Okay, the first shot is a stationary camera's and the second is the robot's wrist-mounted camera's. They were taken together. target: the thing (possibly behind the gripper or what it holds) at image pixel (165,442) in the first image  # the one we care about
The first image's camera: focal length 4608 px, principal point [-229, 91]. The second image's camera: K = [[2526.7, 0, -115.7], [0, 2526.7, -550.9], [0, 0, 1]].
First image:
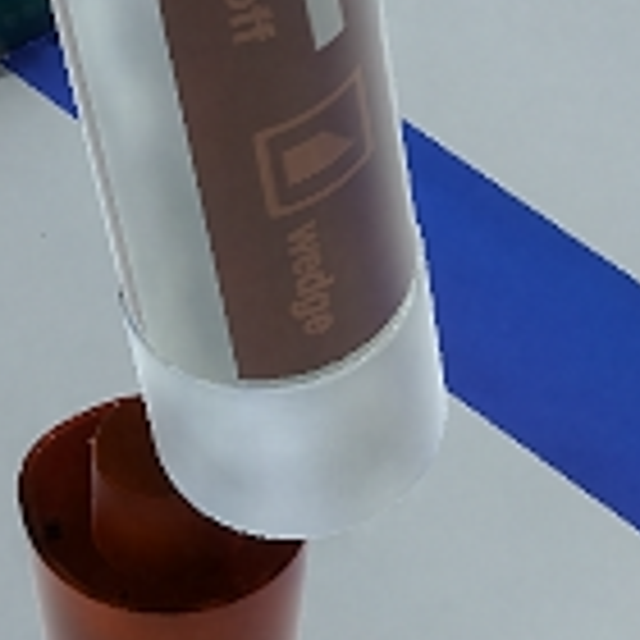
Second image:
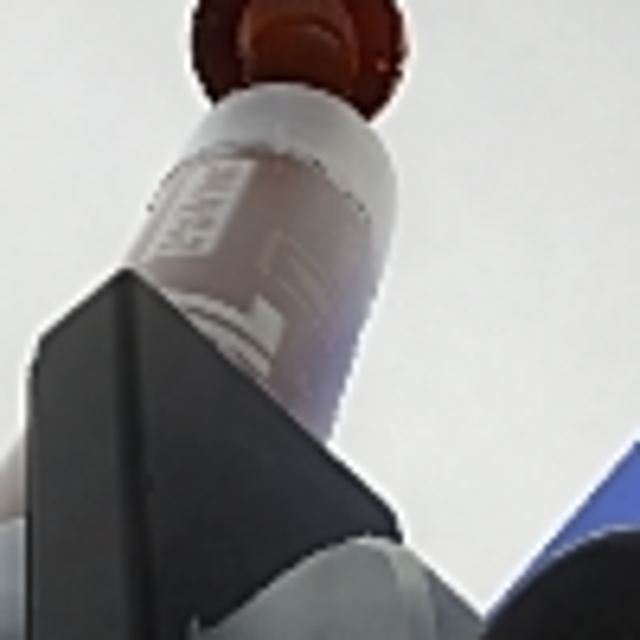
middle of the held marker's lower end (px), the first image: [299, 415]
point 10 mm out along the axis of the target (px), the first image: [162, 335]
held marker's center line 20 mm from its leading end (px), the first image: [262, 228]
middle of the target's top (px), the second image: [299, 68]
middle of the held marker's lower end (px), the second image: [288, 190]
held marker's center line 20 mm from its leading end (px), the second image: [251, 274]
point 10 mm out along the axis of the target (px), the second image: [303, 113]
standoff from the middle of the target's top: 5.1 mm
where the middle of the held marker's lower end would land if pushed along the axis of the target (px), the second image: [287, 166]
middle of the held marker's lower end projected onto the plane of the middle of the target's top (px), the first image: [299, 470]

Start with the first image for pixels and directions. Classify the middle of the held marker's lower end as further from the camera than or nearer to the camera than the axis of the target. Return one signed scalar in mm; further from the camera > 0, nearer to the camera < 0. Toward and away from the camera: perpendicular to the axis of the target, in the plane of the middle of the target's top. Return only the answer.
-2.3

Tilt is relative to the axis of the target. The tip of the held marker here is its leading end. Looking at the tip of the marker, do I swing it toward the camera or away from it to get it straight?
Toward

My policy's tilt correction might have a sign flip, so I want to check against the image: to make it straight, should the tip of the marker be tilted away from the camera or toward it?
The tip should be tilted toward the camera.

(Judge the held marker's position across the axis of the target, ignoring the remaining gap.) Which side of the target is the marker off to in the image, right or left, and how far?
Right, 8.2 mm

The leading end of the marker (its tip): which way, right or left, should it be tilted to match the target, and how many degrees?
Left, 6°

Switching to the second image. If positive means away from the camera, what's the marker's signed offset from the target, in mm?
+8.4 mm

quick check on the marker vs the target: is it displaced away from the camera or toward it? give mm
away from the camera, 8.4 mm
